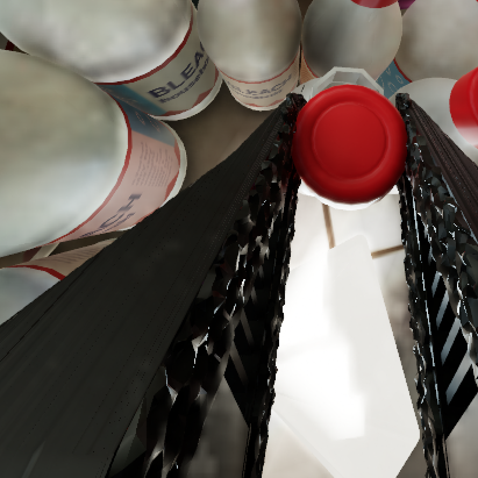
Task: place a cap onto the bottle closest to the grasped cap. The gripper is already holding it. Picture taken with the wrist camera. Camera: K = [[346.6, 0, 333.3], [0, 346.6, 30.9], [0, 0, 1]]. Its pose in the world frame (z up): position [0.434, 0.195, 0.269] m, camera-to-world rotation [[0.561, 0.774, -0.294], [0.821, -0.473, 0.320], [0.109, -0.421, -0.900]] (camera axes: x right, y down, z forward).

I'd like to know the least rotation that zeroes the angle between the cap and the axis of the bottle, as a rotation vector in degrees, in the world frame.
[-4, 9, 0]
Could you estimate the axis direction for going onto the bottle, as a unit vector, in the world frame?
[0.00, 0.00, -1.00]
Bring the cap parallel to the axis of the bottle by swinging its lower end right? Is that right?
No
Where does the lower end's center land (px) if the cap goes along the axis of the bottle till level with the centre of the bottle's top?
[346, 152]
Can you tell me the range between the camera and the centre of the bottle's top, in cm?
10.8 cm
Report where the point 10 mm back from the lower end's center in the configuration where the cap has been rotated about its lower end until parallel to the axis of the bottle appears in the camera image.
[355, 145]
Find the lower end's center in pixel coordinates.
[349, 150]
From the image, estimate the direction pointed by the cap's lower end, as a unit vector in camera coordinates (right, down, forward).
[0.03, 0.50, 0.86]
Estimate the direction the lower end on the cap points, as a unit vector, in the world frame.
[0.15, 0.06, -0.99]
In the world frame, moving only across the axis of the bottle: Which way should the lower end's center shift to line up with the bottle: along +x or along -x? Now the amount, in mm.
-x, 11 mm
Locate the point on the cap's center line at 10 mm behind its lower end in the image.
[349, 141]
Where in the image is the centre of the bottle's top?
[348, 102]
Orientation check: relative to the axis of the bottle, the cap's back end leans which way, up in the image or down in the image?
Up
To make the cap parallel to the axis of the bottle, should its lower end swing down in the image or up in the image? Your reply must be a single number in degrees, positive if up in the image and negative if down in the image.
5
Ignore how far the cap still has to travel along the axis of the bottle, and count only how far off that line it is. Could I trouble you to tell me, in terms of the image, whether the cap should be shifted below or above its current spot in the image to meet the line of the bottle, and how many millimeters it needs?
Above, 14 mm
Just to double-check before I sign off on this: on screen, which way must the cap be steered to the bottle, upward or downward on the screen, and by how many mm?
Upward, 14 mm
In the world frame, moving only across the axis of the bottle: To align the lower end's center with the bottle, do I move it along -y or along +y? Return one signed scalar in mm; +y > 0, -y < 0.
9
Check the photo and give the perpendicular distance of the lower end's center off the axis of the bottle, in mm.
15 mm
